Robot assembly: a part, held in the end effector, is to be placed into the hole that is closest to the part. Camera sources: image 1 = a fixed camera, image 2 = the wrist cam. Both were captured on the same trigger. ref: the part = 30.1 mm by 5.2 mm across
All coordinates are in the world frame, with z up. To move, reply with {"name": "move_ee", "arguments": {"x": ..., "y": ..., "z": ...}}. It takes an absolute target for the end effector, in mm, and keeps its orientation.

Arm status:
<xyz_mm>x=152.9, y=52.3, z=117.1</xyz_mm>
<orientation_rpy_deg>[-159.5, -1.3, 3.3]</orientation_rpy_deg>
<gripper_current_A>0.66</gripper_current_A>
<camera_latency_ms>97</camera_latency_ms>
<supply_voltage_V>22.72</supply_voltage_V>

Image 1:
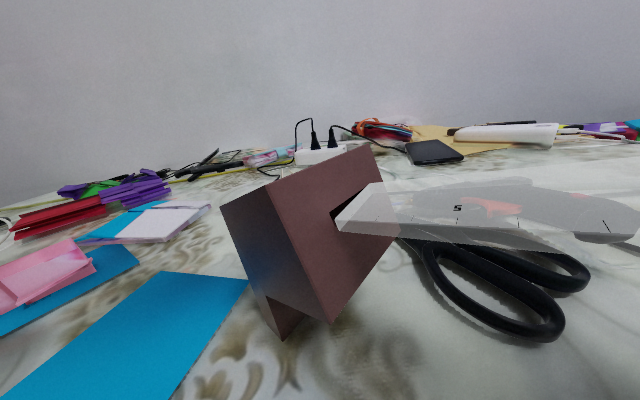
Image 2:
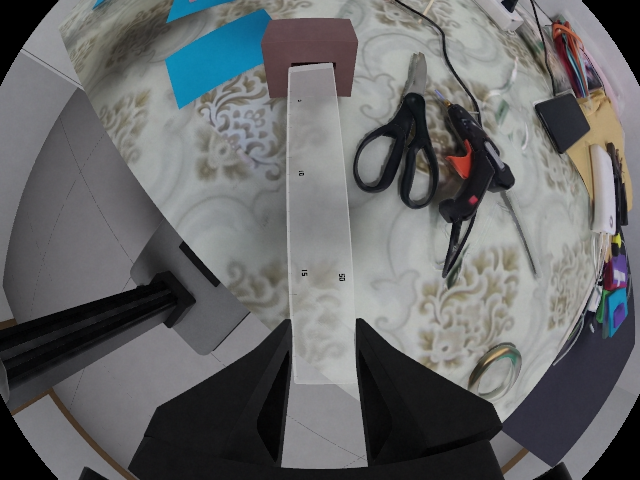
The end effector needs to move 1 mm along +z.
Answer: {"name": "move_ee", "arguments": {"x": 152.9, "y": 52.3, "z": 118.1}}
